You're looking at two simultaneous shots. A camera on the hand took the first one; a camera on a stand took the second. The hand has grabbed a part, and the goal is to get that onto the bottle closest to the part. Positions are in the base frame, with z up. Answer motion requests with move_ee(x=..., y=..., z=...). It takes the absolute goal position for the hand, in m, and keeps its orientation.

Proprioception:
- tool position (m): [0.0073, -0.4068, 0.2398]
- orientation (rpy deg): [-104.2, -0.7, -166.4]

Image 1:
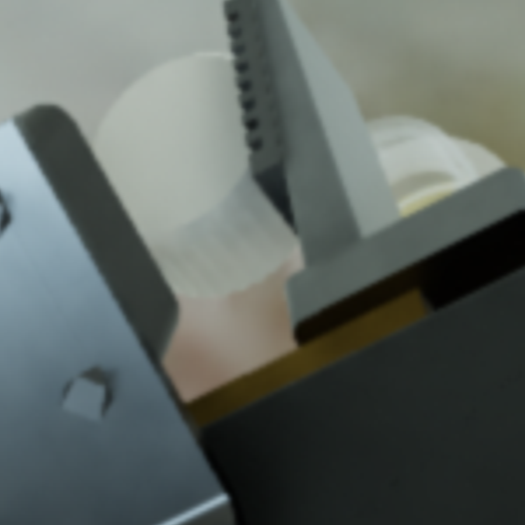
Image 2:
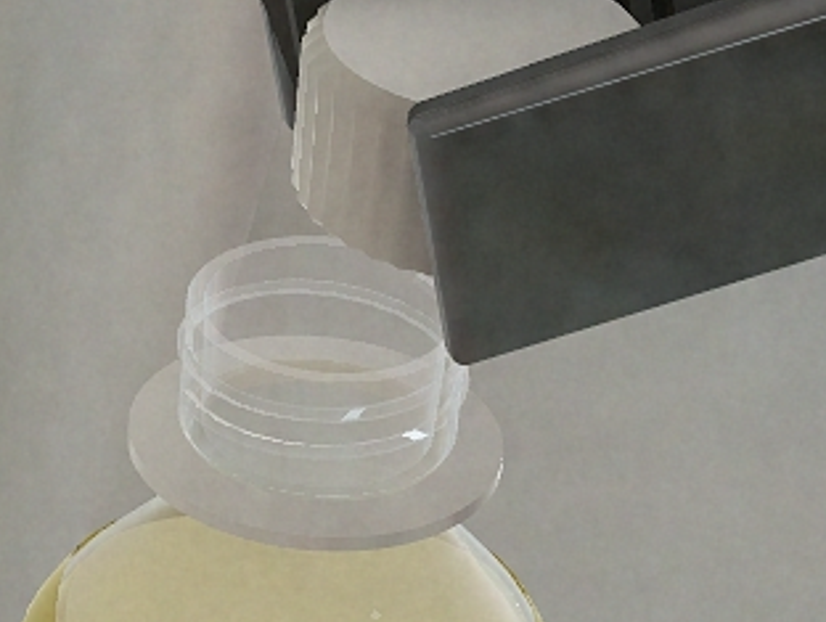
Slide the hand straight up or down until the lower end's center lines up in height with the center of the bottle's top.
move_ee(x=0.0073, y=-0.4068, z=0.2195)
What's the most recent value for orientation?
[-104.2, -0.7, -166.4]
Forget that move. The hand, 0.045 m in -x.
move_ee(x=-0.0377, y=-0.4068, z=0.2398)
